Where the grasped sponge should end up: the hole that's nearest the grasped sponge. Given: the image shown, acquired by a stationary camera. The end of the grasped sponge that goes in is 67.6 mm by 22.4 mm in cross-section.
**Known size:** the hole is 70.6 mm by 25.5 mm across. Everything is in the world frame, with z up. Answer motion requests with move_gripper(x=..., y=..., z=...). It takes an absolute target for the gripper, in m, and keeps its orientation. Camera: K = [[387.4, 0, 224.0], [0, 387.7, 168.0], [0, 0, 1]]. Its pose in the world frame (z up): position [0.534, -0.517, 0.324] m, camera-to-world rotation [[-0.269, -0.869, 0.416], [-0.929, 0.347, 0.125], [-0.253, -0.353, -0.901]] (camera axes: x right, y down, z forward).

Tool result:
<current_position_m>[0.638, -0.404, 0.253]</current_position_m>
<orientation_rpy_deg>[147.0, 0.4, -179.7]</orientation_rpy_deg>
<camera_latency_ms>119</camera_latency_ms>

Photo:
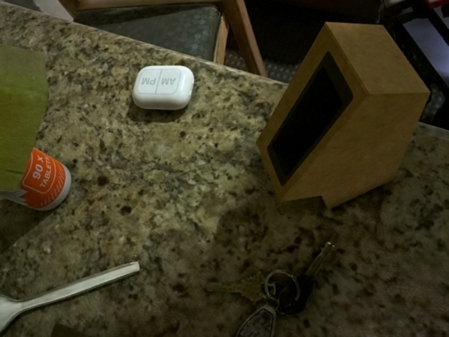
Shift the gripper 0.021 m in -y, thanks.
move_gripper(x=0.638, y=-0.425, z=0.253)
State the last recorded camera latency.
119 ms
